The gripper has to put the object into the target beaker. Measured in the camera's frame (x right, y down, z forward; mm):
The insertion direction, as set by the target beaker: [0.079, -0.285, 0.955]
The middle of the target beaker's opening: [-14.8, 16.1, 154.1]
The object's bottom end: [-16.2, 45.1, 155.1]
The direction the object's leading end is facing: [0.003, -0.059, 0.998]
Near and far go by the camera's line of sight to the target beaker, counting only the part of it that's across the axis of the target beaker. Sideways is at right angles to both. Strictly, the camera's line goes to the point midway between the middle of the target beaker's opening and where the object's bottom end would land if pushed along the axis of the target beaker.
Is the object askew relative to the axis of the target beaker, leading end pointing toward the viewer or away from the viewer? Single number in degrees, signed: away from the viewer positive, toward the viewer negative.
+14
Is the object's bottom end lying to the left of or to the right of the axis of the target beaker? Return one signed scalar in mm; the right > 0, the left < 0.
+8.8
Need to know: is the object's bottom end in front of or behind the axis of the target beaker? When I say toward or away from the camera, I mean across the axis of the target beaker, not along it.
Behind
